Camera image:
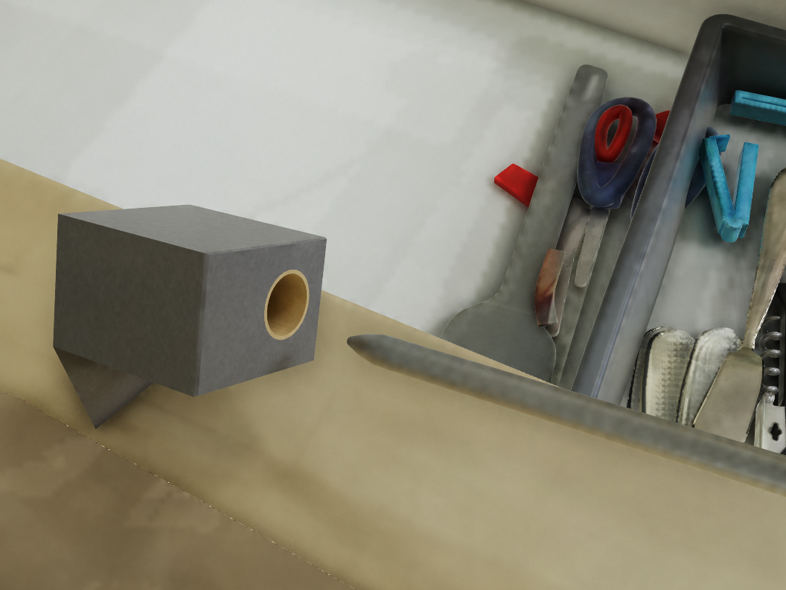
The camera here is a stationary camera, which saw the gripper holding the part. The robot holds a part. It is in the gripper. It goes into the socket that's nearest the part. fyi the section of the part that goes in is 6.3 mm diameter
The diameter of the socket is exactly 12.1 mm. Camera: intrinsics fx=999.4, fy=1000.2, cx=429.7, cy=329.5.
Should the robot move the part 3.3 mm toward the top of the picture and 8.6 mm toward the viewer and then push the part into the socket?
Yes. It's already straight, so go ahead.
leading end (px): (348, 340)
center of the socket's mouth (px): (287, 304)
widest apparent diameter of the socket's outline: 64 px
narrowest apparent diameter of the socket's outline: 37 px
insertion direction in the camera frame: [-0.86, -0.24, 0.46]
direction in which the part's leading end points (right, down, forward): [-0.86, -0.24, 0.46]
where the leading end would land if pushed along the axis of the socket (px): (307, 328)
